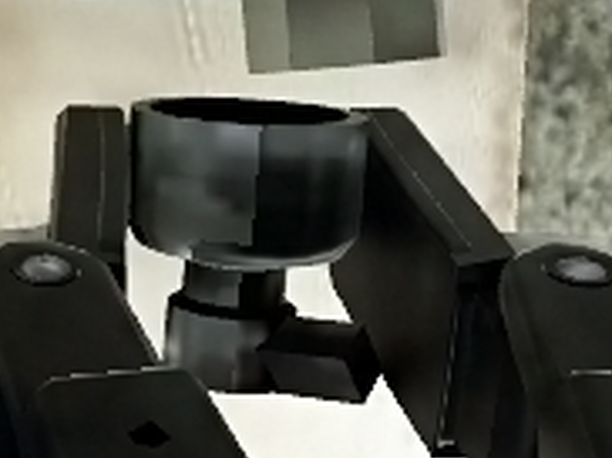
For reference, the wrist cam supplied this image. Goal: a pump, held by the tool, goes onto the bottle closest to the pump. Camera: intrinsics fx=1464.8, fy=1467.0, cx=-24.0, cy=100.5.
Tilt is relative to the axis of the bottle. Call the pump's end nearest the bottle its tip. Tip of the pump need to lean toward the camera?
No
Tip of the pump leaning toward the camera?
Yes
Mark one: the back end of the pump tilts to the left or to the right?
left
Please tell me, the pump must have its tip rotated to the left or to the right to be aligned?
To the left.
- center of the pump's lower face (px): [248, 105]
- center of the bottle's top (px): [347, 65]
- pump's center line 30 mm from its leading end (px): [225, 371]
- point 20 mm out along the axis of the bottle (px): [365, 264]
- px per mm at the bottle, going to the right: 10.3
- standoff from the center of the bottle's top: 3.6 mm
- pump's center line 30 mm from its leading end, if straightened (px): [273, 381]
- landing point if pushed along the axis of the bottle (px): [245, 73]
